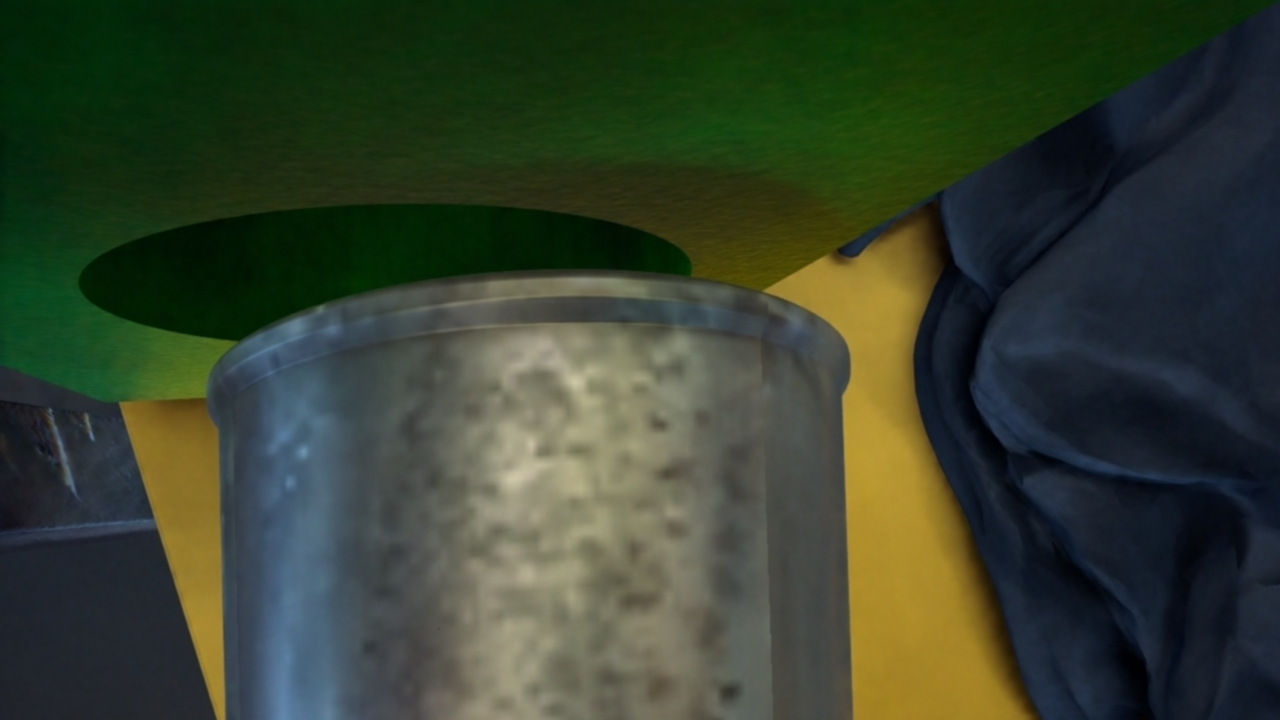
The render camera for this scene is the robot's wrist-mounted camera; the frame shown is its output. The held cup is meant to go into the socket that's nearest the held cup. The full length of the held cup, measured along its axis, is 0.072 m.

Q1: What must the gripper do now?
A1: Tilt the held cup's tail end 2° right and 10° to the far side, pivoting on its leading end. Move the held cup 13.7 mm left and 11.5 mm to the far side. Then slide it straight in.

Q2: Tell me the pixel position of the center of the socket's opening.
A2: (411,297)

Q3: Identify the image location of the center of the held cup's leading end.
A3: (540,396)

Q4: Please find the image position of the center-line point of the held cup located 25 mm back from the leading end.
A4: (551,639)

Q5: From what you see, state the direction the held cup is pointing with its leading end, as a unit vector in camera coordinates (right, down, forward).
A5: [-0.08, -0.95, 0.31]

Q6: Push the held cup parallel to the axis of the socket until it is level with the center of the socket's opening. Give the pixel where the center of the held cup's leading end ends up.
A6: (531,268)

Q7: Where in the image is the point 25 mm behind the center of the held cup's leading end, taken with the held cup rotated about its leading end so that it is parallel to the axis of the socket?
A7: (557,635)
